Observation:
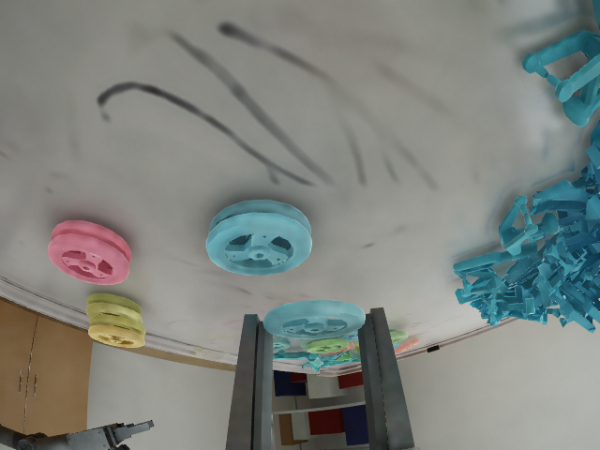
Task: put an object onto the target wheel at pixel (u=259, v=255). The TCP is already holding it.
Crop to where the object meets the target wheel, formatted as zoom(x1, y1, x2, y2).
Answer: zoom(110, 110, 450, 450)
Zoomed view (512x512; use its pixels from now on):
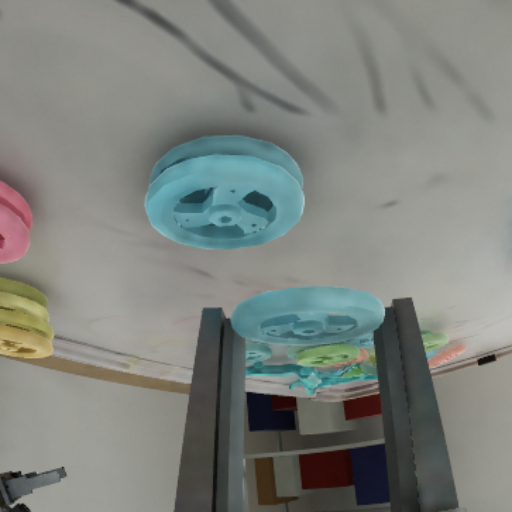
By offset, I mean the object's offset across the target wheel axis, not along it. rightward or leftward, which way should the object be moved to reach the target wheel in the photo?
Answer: leftward
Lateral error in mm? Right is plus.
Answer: 15 mm
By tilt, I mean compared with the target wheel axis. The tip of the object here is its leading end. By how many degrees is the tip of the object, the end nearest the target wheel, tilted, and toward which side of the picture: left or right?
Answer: 4° to the right
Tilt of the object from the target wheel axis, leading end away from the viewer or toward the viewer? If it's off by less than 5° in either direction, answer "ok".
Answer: ok
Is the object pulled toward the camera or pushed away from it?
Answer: pushed
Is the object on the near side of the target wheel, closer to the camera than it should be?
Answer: No
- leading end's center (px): (307, 308)
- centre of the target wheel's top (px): (224, 219)
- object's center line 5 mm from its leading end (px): (308, 331)
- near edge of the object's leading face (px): (311, 281)
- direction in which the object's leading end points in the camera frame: [-0.03, -0.83, 0.56]
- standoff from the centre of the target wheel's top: 14 mm
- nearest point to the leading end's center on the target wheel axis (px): (227, 290)
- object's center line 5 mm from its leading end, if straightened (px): (310, 331)
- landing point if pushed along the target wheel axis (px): (299, 244)
